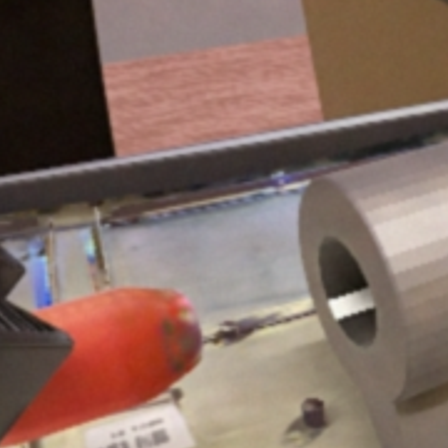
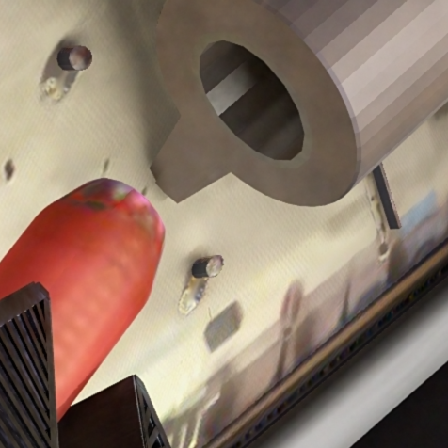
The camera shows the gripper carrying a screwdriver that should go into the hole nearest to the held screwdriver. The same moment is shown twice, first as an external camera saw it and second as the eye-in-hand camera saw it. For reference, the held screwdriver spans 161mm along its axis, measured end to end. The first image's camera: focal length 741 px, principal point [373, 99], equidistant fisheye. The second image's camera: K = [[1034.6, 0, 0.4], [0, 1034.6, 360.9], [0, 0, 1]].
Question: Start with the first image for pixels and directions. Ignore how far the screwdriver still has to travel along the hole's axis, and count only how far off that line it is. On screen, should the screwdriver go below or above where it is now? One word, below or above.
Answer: below
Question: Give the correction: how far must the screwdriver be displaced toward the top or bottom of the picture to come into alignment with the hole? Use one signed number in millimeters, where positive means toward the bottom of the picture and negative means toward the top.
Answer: +4 mm
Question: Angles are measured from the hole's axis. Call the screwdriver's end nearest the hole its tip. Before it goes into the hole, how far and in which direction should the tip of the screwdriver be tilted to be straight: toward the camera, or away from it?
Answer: 10.6° toward the camera
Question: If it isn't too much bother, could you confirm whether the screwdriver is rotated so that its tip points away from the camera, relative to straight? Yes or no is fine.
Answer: Yes
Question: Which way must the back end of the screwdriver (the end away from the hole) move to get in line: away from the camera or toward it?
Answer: Away from the camera
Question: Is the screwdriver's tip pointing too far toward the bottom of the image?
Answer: No
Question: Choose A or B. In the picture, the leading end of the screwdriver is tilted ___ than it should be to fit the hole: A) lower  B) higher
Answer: B
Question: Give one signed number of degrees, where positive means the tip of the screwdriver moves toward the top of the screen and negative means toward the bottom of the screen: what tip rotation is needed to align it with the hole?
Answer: -3.6
